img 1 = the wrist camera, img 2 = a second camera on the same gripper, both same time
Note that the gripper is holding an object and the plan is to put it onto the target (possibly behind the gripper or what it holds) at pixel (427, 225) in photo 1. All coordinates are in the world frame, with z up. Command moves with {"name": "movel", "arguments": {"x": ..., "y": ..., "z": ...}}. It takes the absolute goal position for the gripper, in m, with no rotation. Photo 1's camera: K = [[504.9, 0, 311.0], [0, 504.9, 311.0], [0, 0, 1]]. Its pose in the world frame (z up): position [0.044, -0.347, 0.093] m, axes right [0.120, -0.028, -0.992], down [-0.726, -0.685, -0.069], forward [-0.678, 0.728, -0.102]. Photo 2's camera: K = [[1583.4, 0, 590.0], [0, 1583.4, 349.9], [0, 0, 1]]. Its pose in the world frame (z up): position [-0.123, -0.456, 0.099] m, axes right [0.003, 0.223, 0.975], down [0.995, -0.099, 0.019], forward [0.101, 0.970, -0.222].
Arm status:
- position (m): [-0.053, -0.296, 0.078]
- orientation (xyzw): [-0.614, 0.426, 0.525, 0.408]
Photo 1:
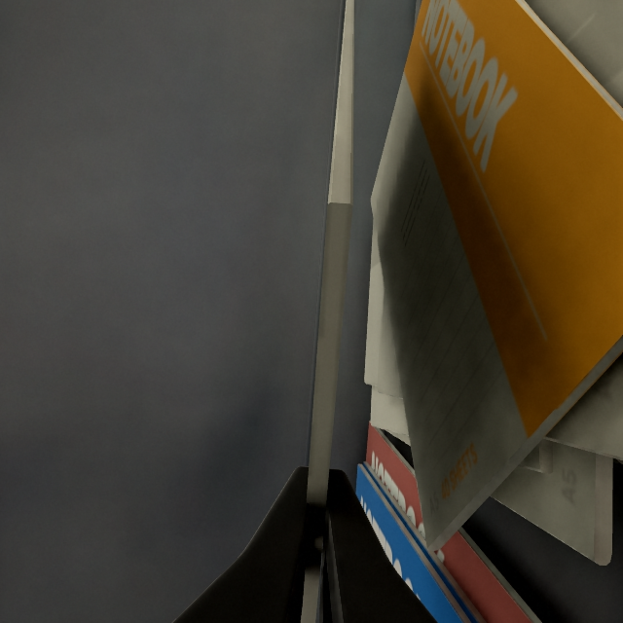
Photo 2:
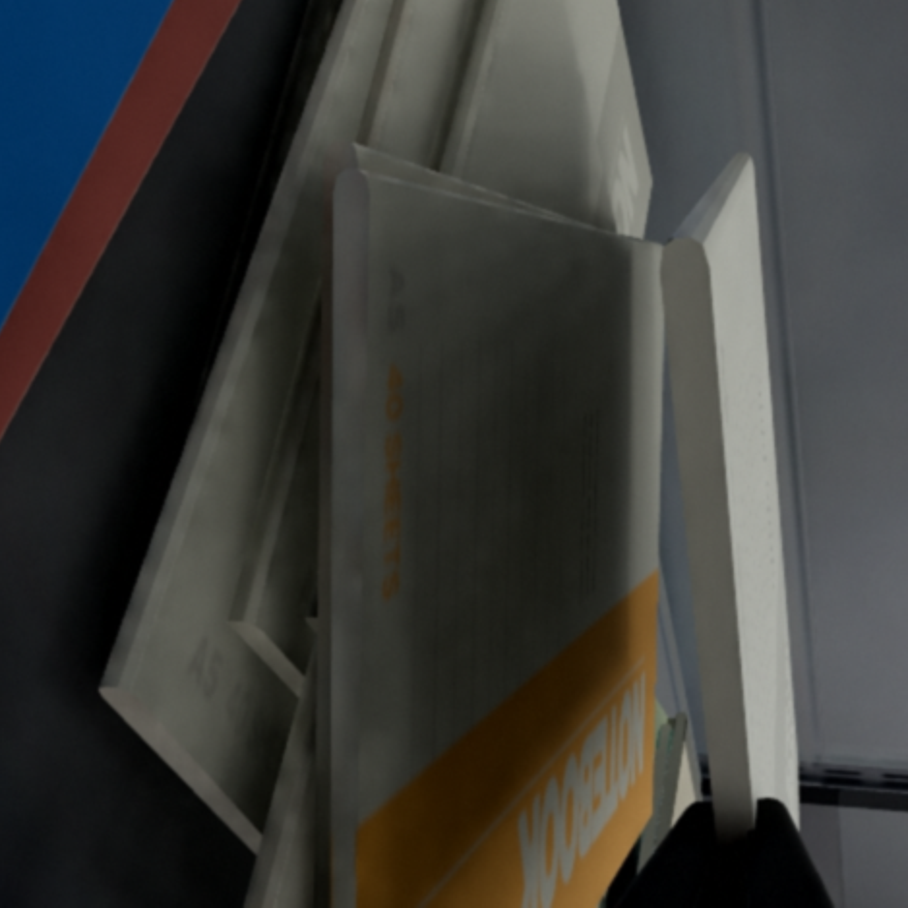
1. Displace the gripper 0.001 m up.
{"name": "movel", "arguments": {"x": -0.053, "y": -0.296, "z": 0.079}}
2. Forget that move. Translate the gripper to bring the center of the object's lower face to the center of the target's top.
{"name": "movel", "arguments": {"x": -0.054, "y": -0.271, "z": 0.041}}
